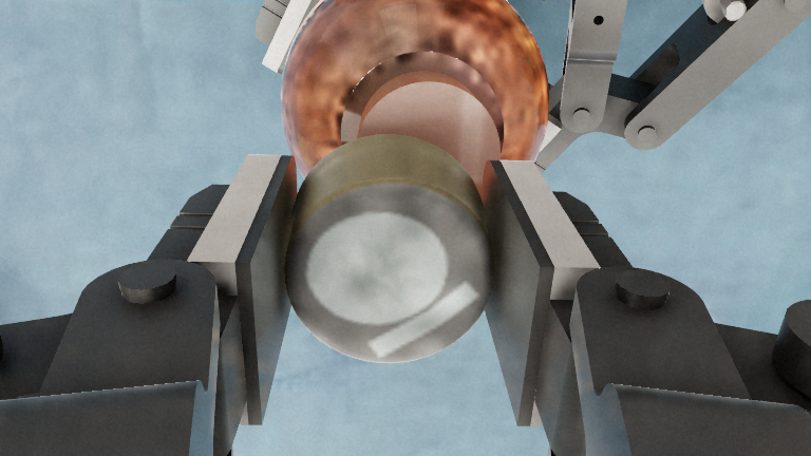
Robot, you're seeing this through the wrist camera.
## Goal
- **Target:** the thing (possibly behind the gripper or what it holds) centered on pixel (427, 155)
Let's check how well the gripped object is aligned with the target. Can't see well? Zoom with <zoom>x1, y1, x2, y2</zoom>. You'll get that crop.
<zoom>230, 0, 640, 410</zoom>
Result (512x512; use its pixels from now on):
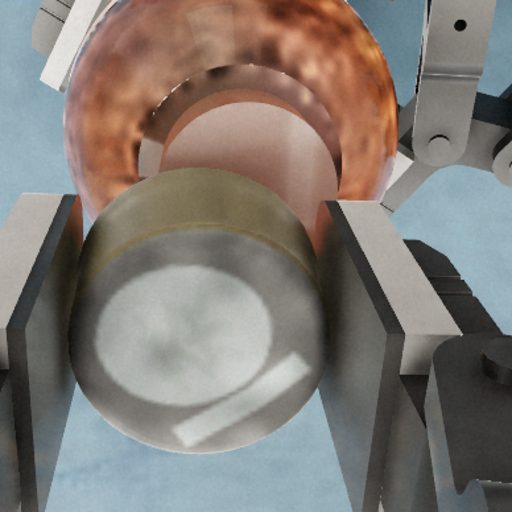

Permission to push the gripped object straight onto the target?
Not yet. Swing the gripped object's tail end 6 deg nearer to the camera, pivoting on its leading end. Move the gripped object 8.1 mm to the right and 8.1 mm nearer to the camera. Then slide it straight on.
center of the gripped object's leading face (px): x=197, y=281
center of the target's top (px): x=247, y=194
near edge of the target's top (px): x=235, y=101
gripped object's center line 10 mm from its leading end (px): x=199, y=317
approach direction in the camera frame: [-0.03, -0.33, 0.94]
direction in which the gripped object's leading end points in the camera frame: [-0.04, -0.43, 0.90]

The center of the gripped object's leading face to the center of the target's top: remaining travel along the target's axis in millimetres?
Hard to tell from nearly end-on: about 6 to 19 mm. A side view would settle it.
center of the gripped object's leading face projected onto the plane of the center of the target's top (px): x=197, y=258
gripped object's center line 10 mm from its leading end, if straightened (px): x=198, y=309
